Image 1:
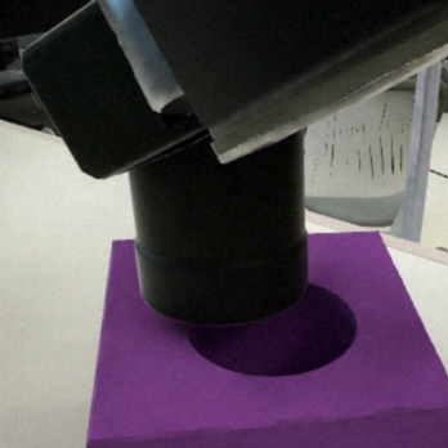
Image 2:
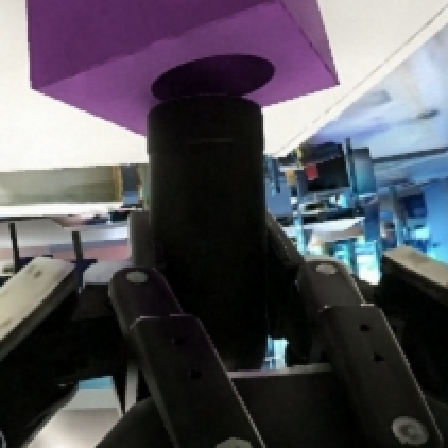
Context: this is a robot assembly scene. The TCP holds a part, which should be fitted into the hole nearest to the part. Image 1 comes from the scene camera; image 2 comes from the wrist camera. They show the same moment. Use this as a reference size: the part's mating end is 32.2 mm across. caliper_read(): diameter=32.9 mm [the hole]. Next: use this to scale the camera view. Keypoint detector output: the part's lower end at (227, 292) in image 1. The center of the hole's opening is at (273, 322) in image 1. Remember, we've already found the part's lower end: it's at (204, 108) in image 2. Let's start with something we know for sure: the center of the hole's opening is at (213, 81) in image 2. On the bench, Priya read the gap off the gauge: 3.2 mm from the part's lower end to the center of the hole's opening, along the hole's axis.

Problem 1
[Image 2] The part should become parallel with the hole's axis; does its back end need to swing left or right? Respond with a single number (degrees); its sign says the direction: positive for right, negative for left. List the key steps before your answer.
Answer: Leading end at (204, 108)
50 mm back along its center line: (208, 294)
If it were straight, that would be at (230, 292)
The difference has a component of 21.8 px left
At about 3.86 px/mm, that's 21.8 / 3.86 = 5.6 mm
Its back end leans asin(5.6 / 50) = 6° that way, so its leading end points right
Answer: 6

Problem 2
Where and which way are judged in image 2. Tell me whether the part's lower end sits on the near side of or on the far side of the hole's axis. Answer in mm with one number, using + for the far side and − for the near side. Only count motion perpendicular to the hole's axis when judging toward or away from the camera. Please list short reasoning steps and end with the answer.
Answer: Image 2: leading end at (204, 108), hole at (213, 81)
Image 1: leading end at (227, 292), hole at (273, 322)
Let g be the gap along the axis, d the offset away from image 2's camera, and s the offset to the right in image 2
s ≈ -3.6 mm
In image 2 it looks 6.7 mm out along the axis: 0.93 g + 0.37 d = 6.7
In image 1 it looks -9.0 mm across the axis (right is positive): -0.97 d - 0.24 s = -9.0
Solving: g = 3.2 mm, d = 10.2 mm
Answer: 10.2

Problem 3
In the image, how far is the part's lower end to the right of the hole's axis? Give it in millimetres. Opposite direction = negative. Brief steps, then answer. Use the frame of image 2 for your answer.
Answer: Leading end at (204, 108), hole at (213, 81)
Gap along the axis ≈ 3.2 mm
Pushed straight in, it lands at (202, 97)
Its miss has a component of 13.5 px left
Scale that way ≈ 3.71 px/mm
Offset = 13.5 / 3.71 = 3.6 mm
Answer: -3.6

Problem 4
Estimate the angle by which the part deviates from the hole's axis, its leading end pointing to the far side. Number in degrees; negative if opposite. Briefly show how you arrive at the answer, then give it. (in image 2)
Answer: If it were straight, the part would be seen about 71° from end-on
It's seen about 75° from end-on
Its back end leans 75 - 71 = 4° to the far side, so its leading end points to the near side
Answer: -4
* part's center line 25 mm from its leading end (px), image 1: (218, 168)
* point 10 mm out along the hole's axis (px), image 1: (273, 279)
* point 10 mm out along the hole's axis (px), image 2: (219, 118)
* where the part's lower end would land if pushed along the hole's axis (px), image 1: (227, 305)

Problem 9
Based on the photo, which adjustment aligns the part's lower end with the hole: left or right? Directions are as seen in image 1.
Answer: right

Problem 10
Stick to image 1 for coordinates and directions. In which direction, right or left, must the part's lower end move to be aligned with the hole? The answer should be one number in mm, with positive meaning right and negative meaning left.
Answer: 8.8
